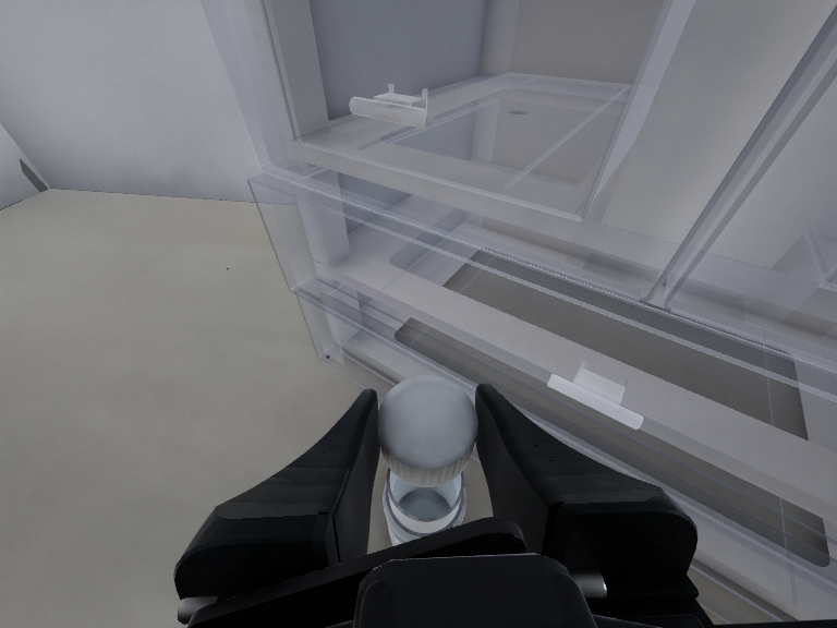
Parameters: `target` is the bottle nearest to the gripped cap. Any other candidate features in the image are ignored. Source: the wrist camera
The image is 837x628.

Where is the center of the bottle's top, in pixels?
(425, 477)

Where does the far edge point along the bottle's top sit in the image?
(427, 439)

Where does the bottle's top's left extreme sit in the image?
(386, 474)

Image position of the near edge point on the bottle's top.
(423, 522)

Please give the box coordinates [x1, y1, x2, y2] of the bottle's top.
[386, 439, 464, 522]

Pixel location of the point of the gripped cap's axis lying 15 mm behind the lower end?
(427, 420)

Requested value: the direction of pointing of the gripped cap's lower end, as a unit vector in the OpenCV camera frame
[0.00, 0.71, 0.70]

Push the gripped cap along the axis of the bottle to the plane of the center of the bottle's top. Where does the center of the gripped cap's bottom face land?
(425, 452)

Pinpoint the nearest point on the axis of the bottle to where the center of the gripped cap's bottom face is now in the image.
(426, 464)

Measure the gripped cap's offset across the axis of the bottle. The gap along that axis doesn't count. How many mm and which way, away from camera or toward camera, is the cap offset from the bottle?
9.7 mm away from the camera.

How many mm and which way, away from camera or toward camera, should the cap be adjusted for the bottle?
9.7 mm toward the camera.

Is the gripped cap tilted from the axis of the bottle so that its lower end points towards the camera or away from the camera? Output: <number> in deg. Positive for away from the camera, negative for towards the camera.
1
